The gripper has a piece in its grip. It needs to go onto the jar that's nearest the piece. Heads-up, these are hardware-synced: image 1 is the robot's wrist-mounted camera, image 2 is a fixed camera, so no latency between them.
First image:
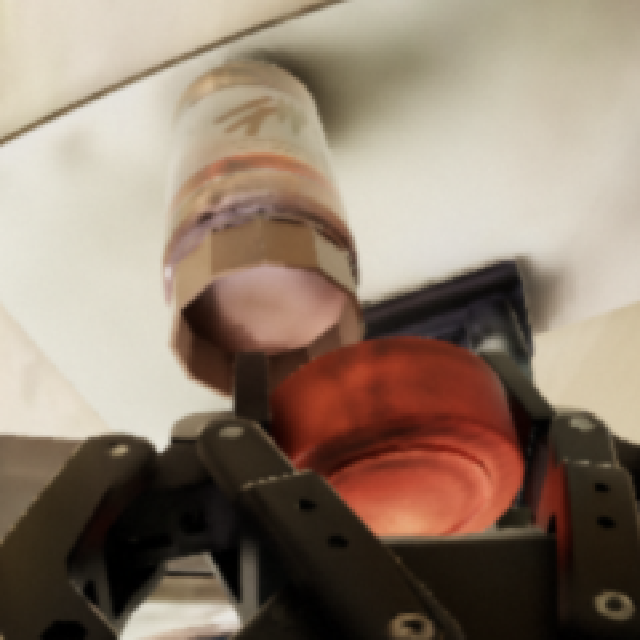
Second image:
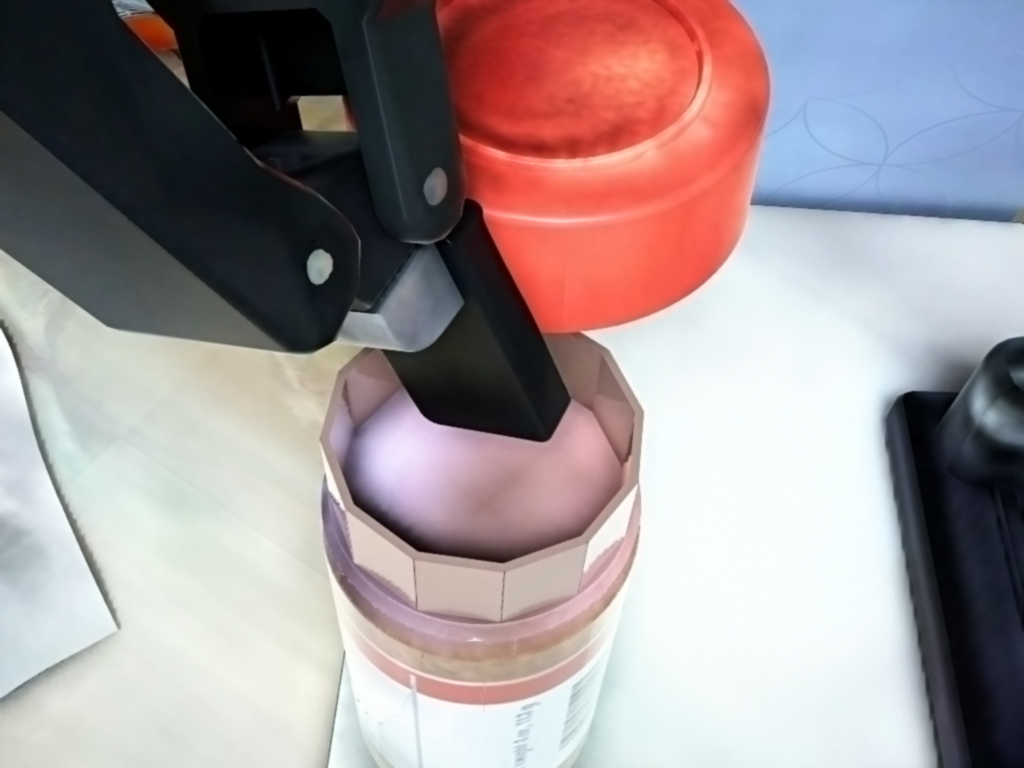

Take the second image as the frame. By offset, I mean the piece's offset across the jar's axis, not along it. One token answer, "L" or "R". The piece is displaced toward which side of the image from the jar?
R
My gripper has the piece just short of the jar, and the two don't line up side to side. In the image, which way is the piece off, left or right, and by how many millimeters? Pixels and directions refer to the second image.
Right, 7.4 mm
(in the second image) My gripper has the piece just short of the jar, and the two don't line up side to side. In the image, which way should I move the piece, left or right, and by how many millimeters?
Left, 7.4 mm
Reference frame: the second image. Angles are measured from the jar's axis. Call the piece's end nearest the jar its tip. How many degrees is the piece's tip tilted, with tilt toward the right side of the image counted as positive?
2°
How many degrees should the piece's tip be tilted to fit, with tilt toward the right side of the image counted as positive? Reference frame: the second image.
-2°
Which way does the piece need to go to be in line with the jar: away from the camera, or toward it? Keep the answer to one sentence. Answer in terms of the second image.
It needs to go toward the camera.
